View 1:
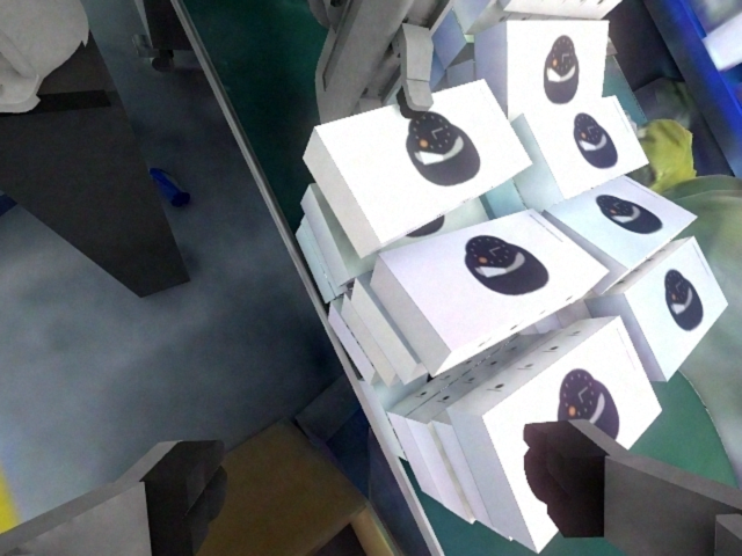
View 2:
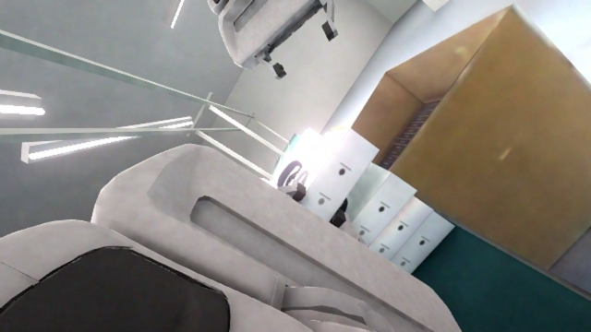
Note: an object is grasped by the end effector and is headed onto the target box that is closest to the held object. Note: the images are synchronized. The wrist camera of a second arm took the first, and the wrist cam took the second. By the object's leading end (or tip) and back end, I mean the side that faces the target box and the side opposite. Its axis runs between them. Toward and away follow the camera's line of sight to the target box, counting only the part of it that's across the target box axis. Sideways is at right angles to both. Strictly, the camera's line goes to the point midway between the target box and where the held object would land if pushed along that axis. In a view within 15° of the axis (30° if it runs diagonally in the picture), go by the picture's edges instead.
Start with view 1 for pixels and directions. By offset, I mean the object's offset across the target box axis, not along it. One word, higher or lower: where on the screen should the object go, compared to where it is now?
lower

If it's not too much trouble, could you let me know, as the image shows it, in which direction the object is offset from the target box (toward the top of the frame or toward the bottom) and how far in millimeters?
Toward the top of the frame, 18.0 mm

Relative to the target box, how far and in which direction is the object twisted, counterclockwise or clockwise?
It's twisted 7° counterclockwise.
